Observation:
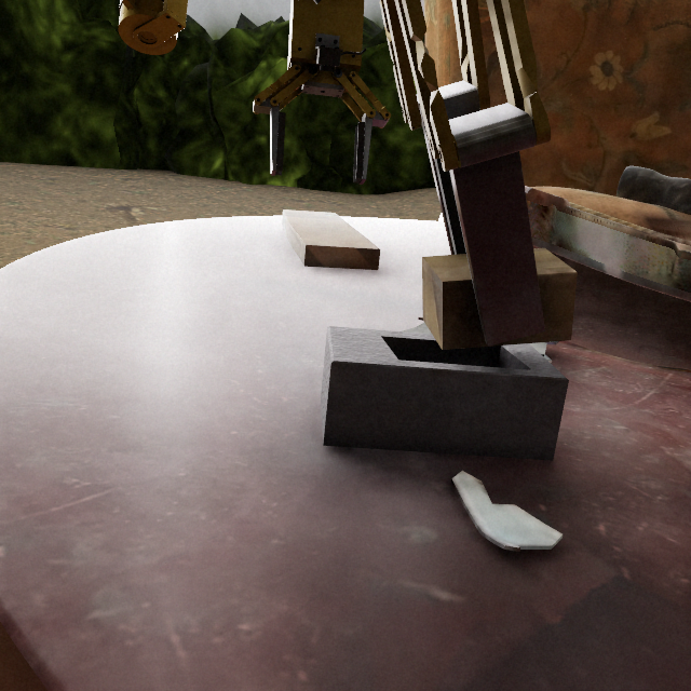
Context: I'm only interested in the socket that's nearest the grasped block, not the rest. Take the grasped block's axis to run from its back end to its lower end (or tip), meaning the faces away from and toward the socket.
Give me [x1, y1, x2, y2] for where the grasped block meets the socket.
[330, 200, 680, 550]
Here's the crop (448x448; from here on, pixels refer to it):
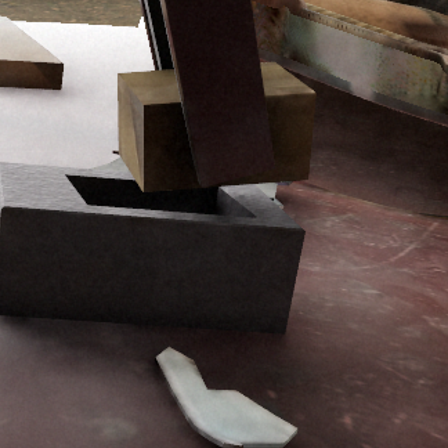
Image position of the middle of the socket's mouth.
(157, 195)
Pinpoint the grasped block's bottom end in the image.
(208, 166)
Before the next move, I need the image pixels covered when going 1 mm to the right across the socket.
3.3
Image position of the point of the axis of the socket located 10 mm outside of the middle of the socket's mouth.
(161, 164)
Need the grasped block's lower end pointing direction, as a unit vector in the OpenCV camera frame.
[0.06, 0.90, 0.44]
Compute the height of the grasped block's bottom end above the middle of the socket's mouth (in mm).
9
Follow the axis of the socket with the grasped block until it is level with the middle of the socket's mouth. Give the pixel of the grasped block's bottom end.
(204, 192)
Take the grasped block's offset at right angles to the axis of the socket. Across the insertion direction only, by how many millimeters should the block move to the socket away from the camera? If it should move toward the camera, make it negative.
-12 mm
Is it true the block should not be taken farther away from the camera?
Yes
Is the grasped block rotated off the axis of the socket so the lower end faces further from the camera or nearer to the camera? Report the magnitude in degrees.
12° further
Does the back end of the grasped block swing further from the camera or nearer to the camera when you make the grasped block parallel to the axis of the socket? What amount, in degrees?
12° further
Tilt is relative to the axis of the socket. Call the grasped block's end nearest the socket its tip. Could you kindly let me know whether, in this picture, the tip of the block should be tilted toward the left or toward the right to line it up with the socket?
The tip should be tilted toward the left.
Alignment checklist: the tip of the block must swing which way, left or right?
left
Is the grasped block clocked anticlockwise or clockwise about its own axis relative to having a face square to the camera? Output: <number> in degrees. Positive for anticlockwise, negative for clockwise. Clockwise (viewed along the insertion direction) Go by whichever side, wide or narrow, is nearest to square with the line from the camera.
+14
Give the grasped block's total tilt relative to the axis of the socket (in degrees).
13
